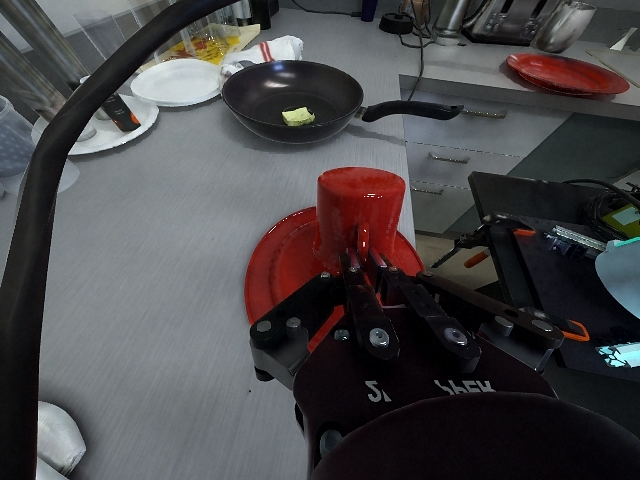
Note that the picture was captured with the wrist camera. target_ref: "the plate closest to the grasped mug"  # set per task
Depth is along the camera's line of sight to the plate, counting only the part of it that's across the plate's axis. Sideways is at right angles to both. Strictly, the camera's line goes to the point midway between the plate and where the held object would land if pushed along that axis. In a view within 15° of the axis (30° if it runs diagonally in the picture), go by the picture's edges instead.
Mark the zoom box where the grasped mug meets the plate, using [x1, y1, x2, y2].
[240, 130, 470, 360]
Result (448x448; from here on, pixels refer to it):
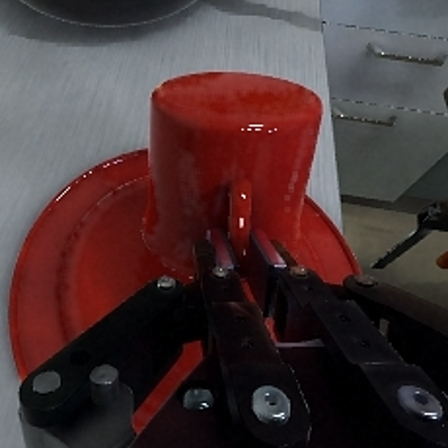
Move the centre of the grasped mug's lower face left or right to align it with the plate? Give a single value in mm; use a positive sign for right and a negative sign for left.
-4.4
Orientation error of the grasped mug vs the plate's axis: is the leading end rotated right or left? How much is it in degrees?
12° right
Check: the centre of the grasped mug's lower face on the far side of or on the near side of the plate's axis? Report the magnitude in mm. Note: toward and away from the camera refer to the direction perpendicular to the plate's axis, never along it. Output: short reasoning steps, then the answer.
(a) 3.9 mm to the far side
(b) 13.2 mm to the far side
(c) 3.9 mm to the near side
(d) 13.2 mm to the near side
Leading end at (219,229), plate at (194,274)
Gap along the axis ≈ 45.2 mm
Pushed straight on, it lands at (206,260)
Its miss has a component of 17.5 px to the far side
Scale that way ≈ 1.33 px/mm
Offset = 17.5 / 1.33 = 13.2 mm
Answer: b
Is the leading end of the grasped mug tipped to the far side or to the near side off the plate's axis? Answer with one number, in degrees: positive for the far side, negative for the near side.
-23
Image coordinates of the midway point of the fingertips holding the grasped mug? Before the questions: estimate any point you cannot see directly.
(232,249)
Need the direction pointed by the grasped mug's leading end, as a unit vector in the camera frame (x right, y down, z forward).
[0.00, 0.82, 0.57]
